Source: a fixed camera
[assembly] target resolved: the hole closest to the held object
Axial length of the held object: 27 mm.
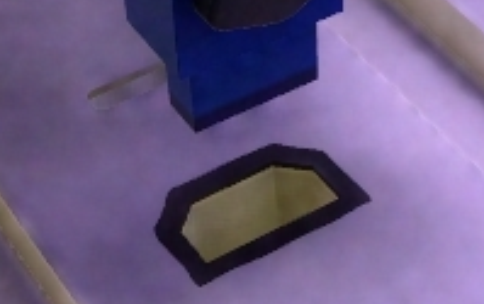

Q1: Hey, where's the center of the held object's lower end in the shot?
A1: (240, 86)
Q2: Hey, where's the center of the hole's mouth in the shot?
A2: (253, 204)
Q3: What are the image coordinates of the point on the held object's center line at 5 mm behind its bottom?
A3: (237, 53)
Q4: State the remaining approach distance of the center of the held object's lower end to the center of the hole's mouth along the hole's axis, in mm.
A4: 12.8 mm
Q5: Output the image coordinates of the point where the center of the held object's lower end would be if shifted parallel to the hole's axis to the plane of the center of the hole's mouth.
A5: (248, 165)
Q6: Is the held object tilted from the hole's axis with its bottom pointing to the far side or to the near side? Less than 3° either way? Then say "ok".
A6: ok
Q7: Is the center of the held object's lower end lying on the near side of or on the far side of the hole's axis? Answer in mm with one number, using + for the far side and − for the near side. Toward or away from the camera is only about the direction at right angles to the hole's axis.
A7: 6.6
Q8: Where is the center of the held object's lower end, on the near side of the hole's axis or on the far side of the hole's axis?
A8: Far side
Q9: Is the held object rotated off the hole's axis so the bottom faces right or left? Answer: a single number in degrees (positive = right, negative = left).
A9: -2
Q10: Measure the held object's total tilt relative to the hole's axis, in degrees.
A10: 2
